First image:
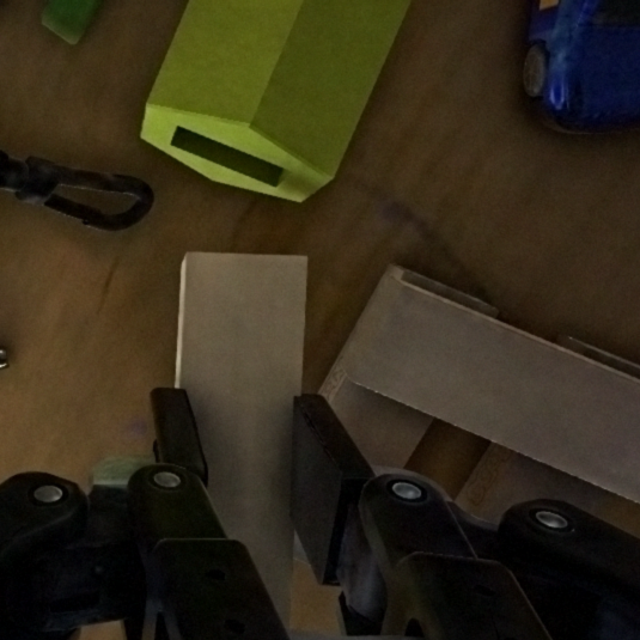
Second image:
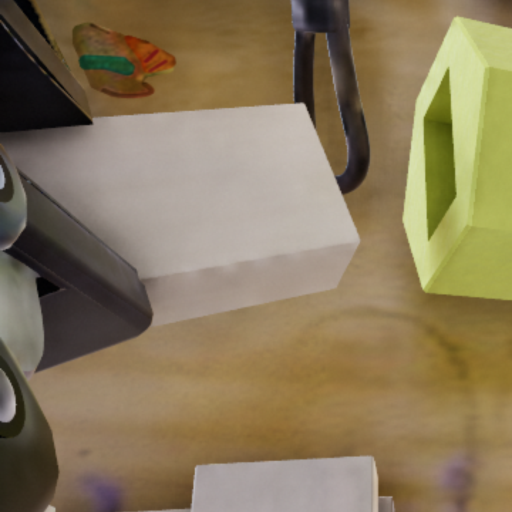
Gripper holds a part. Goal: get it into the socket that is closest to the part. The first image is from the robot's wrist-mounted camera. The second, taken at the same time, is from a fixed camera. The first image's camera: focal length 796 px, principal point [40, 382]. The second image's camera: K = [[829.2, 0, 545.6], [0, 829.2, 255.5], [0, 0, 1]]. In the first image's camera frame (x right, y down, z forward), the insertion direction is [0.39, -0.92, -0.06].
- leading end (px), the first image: [241, 259]
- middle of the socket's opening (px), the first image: [228, 157]
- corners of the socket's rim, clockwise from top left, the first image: [176, 125], [292, 171], [275, 187], [169, 144]
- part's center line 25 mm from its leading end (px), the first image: [235, 377]
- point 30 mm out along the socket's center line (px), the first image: [171, 289]
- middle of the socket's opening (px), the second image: [438, 154]
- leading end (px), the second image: [320, 196]
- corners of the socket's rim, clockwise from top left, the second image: [448, 65], [456, 196], [427, 242], [423, 118]
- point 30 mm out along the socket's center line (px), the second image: [244, 123]
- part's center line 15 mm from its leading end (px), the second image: [217, 211]
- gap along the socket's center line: 18.6 mm
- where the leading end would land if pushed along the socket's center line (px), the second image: [441, 211]
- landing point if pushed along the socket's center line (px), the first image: [277, 177]

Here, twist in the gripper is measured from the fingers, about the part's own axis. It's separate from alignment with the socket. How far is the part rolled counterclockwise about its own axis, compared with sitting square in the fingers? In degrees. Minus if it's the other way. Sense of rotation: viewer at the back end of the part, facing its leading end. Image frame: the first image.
4

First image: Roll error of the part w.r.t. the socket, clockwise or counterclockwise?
counterclockwise

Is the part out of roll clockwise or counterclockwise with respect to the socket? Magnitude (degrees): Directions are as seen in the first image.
3° counterclockwise

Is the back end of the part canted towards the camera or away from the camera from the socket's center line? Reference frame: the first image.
towards

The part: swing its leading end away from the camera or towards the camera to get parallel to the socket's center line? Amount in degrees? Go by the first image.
2° towards

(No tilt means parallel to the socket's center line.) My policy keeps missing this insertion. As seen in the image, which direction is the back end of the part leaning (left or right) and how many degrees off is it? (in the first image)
Right, 20 degrees

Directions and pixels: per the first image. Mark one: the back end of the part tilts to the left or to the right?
right

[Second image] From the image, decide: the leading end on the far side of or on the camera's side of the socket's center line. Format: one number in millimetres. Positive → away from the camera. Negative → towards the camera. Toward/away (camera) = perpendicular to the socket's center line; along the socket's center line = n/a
-6.2

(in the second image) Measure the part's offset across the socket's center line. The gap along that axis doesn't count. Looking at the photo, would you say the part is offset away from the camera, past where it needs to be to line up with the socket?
No

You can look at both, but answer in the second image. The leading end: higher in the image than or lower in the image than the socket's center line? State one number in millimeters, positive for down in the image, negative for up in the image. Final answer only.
9.1
